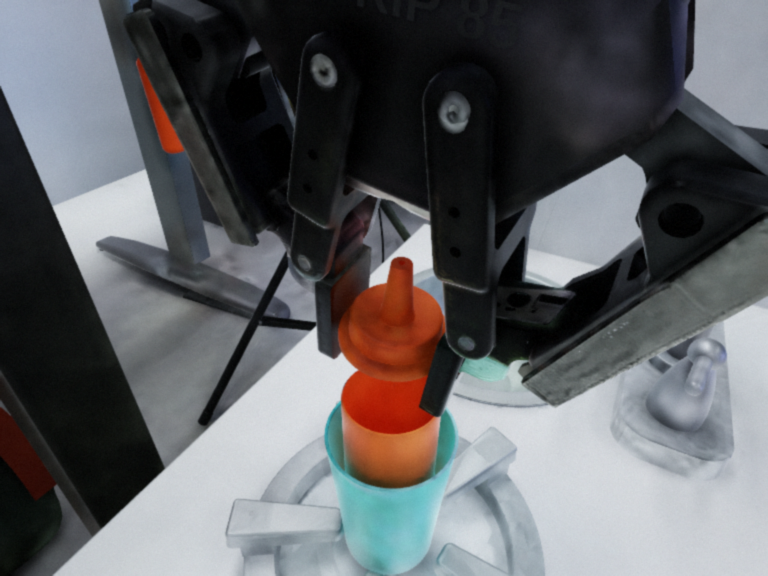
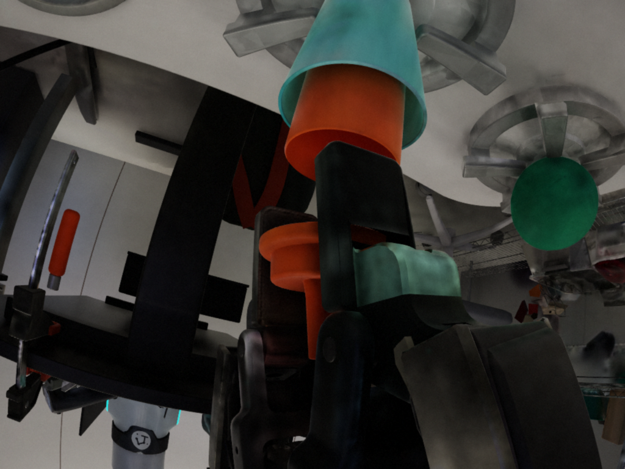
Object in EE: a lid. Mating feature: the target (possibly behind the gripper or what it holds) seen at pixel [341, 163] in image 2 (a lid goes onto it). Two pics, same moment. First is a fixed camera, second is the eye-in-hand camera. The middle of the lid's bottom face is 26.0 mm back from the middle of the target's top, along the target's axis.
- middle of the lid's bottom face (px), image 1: (394, 336)
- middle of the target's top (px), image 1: (391, 394)
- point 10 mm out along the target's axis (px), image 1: (392, 373)
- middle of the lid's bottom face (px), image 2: (325, 245)
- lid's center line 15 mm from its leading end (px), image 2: (323, 301)
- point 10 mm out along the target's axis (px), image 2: (336, 193)
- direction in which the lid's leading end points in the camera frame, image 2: [0.05, -0.94, 0.33]
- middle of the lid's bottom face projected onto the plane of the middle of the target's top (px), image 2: (340, 162)
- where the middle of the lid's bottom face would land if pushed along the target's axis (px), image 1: (392, 393)
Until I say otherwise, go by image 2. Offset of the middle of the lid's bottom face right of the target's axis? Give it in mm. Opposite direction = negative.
-0.3
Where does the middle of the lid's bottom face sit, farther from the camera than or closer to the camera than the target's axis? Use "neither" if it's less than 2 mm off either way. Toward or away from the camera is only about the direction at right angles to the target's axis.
neither
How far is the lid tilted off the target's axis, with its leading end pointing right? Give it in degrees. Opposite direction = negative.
-8
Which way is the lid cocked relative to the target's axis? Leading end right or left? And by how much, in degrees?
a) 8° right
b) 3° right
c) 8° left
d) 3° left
c
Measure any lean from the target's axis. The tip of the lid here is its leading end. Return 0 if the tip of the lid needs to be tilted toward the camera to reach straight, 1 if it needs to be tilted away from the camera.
0
